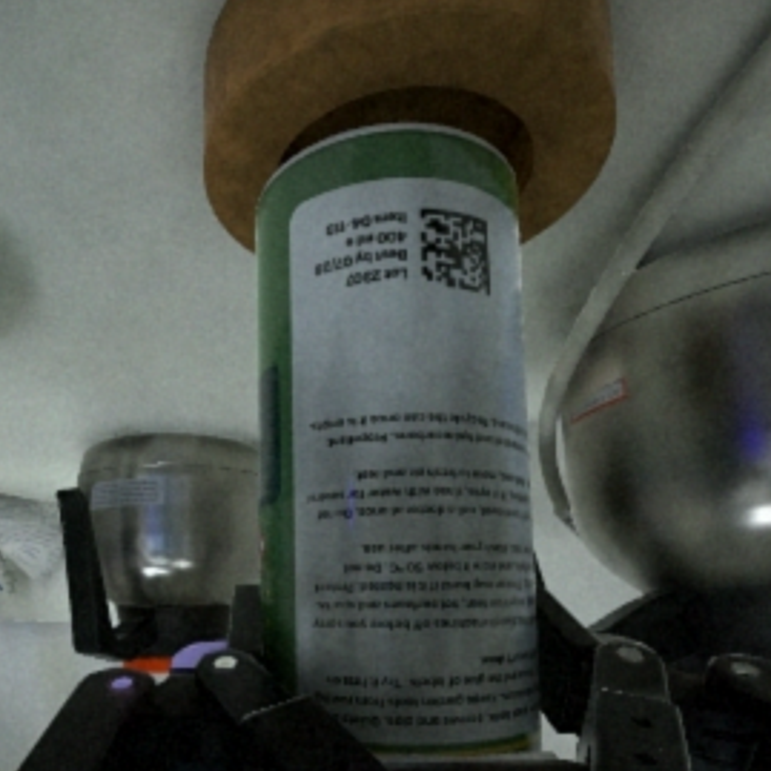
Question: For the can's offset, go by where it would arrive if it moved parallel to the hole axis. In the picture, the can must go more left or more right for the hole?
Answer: More right
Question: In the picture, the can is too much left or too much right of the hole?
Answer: Too much left
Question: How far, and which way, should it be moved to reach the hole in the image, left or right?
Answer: 4 mm right
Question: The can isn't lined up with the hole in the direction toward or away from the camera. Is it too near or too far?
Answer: Too near
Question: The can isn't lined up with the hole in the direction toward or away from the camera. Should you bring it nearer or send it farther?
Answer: Farther
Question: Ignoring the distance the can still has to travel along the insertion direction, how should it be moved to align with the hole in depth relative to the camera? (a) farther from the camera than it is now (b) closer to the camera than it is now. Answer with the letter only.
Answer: a
